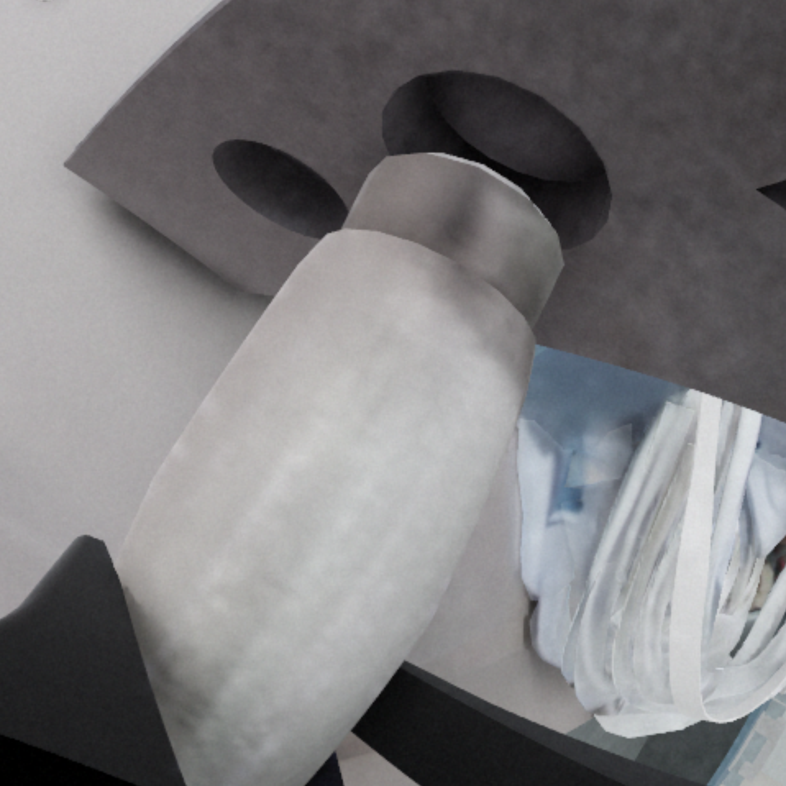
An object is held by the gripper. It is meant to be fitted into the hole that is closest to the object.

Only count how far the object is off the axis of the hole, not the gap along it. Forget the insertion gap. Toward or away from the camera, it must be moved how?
Away from the camera
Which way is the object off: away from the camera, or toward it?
toward
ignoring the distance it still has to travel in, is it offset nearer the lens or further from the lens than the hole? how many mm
nearer the lens, 1.8 mm
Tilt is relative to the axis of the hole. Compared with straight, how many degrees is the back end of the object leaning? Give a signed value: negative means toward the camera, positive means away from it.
+4°
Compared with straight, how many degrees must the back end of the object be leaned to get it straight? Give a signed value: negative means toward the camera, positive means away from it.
-4°
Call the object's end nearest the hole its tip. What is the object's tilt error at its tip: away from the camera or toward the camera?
The tip is off by 4° toward the camera.
